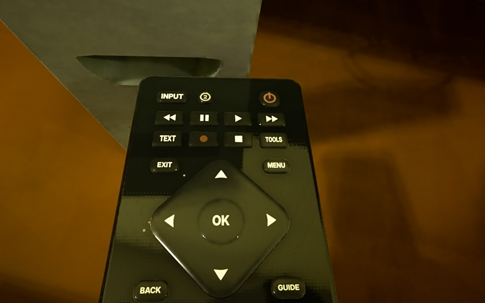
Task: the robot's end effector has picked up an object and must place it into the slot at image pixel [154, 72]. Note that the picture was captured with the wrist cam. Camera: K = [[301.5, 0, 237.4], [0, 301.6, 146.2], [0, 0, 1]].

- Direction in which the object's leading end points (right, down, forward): [-0.02, -0.86, 0.51]
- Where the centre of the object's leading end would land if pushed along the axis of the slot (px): (221, 55)
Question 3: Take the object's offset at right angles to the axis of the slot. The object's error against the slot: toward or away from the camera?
Toward
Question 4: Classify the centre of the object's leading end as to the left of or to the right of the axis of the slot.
Right
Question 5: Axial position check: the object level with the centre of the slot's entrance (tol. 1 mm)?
No
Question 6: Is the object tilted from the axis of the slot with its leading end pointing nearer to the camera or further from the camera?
Further
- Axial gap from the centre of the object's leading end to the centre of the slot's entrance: 16.8 mm
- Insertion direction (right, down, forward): [-0.02, -0.95, 0.31]
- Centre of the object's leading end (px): (221, 94)
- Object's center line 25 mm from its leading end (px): (220, 152)
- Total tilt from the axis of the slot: 13°
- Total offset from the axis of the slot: 30.8 mm
